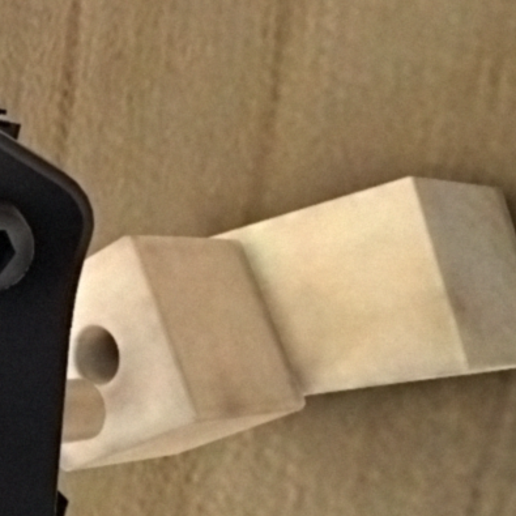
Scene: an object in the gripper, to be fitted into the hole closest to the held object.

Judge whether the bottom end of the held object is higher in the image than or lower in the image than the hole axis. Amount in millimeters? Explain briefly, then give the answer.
Leading end at (83, 408), hole at (94, 355)
Gap along the axis ≈ 7.0 mm
Pushed straight in, it lands at (114, 405)
Its miss has a component of 51.6 px down in the image
Scale that way ≈ 6.44 px/mm
Offset = 51.6 / 6.44 = 8.0 mm
So: lower, 8.0 mm
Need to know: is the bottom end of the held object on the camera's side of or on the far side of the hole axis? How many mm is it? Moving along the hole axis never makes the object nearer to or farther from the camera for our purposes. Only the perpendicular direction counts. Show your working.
Leading end at (83, 408), hole at (94, 355)
Gap along the axis ≈ 7.0 mm
Pushed straight in, it lands at (114, 405)
Its miss has a component of 14.1 px towards the camera
Scale that way ≈ 4.82 px/mm
Offset = 14.1 / 4.82 = 2.9 mm
So: camera's side, 2.9 mm
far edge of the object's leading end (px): (61, 409)
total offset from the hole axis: 8.5 mm
